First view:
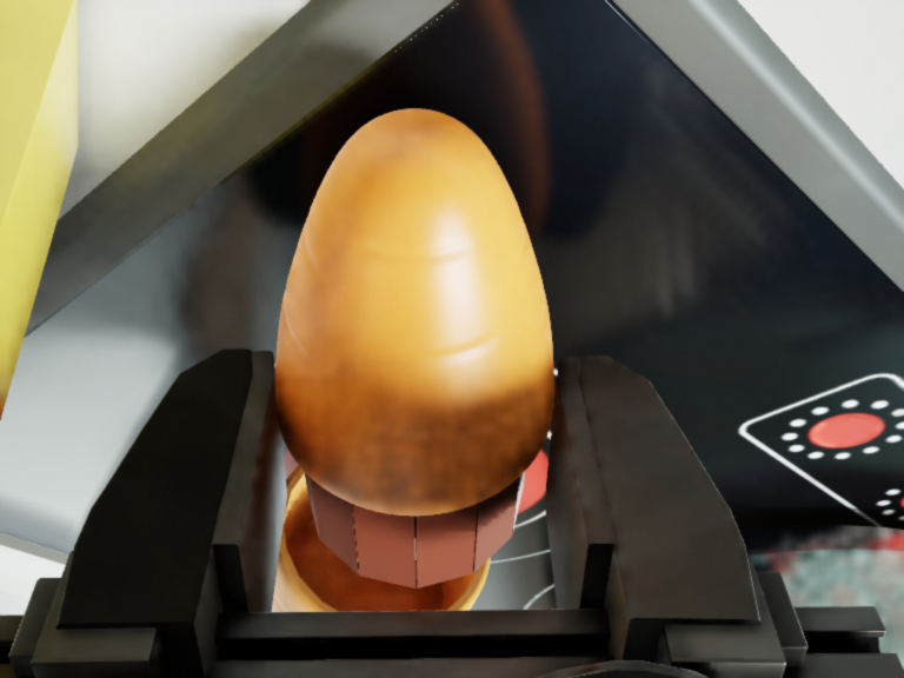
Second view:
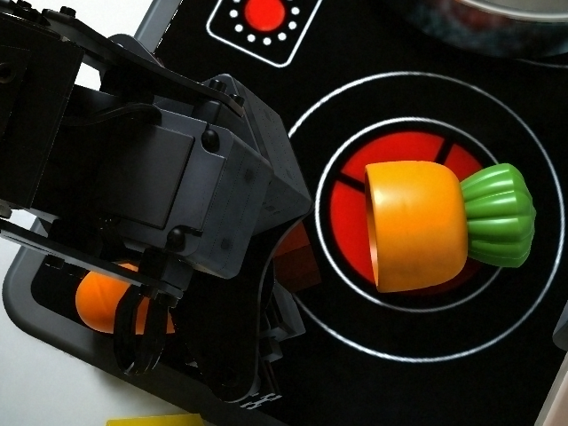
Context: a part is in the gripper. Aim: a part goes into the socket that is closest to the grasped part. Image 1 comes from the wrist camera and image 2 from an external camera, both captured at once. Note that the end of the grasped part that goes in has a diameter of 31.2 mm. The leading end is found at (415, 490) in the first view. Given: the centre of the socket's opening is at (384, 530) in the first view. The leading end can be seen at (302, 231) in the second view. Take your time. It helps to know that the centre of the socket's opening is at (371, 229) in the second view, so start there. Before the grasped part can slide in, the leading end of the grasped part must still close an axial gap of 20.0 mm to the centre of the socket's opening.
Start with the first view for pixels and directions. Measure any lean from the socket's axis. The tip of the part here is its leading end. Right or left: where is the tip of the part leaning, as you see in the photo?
right

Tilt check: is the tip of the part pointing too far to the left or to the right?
right

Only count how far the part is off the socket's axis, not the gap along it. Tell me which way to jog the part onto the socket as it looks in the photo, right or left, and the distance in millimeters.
Left, 1.8 millimeters

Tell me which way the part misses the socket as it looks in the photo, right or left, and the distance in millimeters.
Right, 1.8 millimeters

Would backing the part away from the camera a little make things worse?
No

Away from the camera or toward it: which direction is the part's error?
Toward the camera.
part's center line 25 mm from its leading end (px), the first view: (415, 389)
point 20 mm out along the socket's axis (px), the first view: (413, 467)
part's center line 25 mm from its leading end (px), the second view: (220, 260)
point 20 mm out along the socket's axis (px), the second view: (303, 235)
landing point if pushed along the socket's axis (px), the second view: (372, 224)
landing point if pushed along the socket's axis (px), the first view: (386, 552)

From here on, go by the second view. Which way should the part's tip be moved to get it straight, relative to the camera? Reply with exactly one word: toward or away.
toward

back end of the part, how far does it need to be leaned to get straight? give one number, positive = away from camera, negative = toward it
+3.0°
